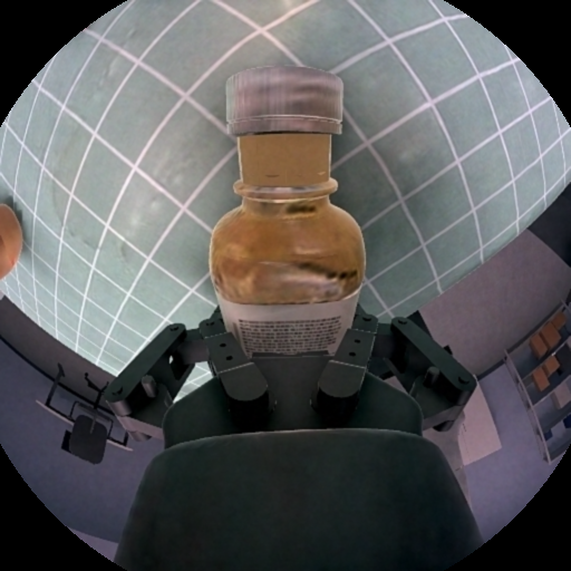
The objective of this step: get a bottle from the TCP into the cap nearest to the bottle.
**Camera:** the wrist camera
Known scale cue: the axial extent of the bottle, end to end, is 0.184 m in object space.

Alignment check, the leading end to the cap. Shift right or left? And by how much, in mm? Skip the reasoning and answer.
Right, 0.1 mm
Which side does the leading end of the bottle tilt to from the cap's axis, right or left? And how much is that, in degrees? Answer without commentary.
Left, 1.3°
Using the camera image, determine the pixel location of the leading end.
x=284, y=133
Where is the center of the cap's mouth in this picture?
x=284, y=131
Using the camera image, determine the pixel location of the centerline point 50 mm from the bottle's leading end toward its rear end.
x=286, y=246
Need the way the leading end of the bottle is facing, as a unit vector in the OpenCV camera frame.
[-0.02, -0.78, -0.62]
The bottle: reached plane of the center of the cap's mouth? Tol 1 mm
Yes
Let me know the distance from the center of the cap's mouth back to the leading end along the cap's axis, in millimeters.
0.9 mm
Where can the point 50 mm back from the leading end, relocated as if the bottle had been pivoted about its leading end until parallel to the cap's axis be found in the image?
x=284, y=246
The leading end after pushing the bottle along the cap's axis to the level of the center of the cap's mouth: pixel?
x=284, y=131
